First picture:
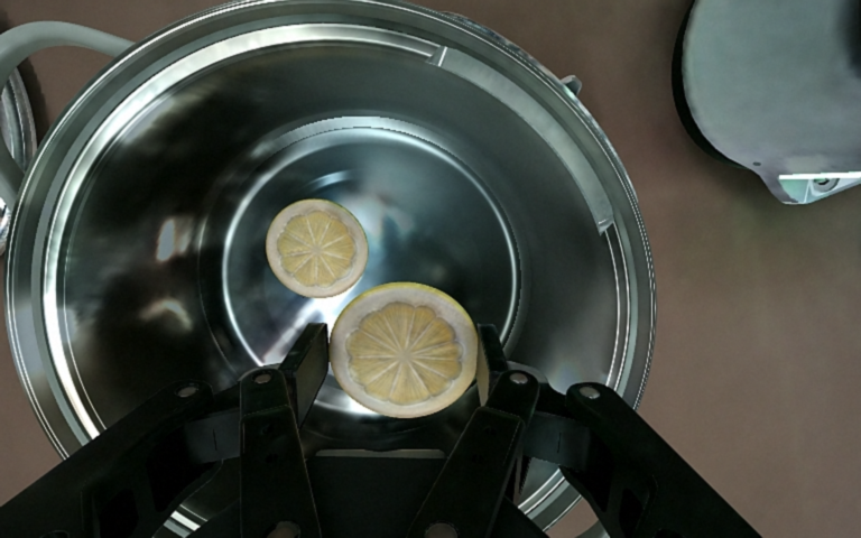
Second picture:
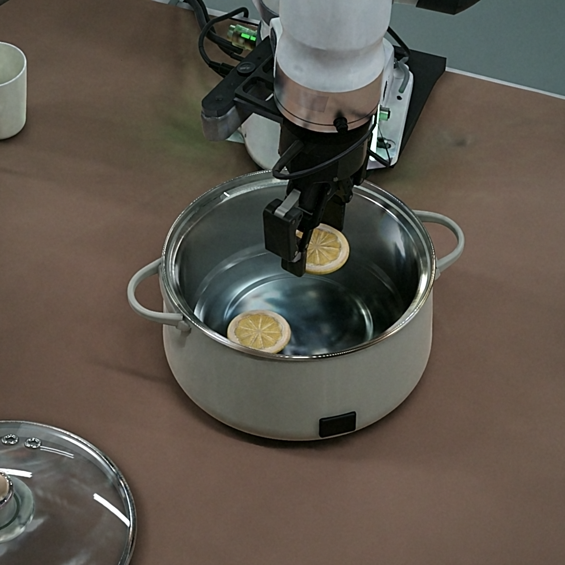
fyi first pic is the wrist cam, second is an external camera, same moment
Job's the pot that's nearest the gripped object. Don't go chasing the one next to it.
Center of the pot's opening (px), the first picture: (347,340)
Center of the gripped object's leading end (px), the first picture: (404,350)
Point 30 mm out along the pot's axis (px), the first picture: (332,375)
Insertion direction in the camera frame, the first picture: [-0.04, -0.23, 0.97]
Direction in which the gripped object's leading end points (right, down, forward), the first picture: [-0.01, -0.31, 0.95]
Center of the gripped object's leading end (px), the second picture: (315,250)
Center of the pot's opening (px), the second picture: (298,266)
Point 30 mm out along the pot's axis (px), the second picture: (298,242)
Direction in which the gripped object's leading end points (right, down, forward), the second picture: [-0.06, 0.65, 0.75]
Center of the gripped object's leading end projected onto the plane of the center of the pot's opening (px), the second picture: (315,252)
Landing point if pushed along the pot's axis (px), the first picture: (405,347)

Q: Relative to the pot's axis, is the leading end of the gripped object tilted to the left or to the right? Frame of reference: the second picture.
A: Left

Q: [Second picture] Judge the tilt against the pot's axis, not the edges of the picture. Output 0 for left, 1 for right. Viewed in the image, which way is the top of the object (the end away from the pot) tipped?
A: 1

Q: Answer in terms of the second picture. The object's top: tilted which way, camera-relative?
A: Toward the camera.

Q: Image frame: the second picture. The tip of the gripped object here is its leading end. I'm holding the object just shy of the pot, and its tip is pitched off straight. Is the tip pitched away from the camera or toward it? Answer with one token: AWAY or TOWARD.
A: AWAY

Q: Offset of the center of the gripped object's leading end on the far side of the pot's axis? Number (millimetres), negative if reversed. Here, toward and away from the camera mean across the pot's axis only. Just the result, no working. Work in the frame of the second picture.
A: 18.5

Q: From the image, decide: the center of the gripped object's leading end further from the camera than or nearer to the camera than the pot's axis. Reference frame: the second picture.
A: Further

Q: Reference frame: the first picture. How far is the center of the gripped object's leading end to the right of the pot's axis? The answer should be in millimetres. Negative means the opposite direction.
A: 23.8

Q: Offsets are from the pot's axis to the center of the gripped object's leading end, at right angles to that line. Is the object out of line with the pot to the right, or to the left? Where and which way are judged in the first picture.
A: right
